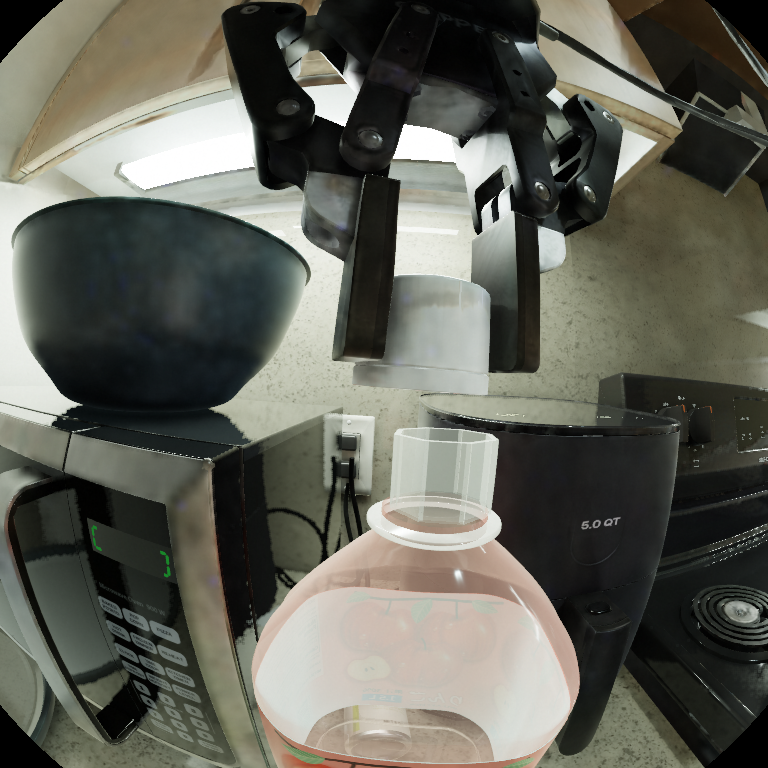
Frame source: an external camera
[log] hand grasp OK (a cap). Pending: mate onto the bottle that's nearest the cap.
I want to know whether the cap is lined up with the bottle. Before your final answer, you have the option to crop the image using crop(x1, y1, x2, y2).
crop(310, 270, 560, 520)
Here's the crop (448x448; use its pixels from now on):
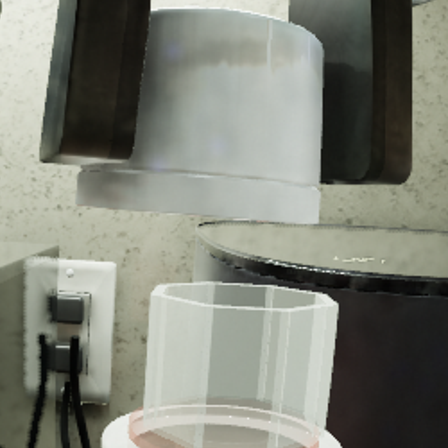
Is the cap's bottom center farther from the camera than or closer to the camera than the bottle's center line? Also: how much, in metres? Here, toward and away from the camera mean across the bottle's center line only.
0.0018 m closer
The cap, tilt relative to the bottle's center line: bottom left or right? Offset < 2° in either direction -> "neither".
neither
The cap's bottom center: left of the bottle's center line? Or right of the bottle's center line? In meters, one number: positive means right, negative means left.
-0.0068
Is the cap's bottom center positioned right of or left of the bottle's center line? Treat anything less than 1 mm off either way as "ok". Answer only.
left
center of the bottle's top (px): (244, 294)
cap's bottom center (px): (196, 215)
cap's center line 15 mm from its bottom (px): (205, 98)
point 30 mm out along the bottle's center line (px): (255, 66)
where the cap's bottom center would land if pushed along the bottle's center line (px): (192, 293)
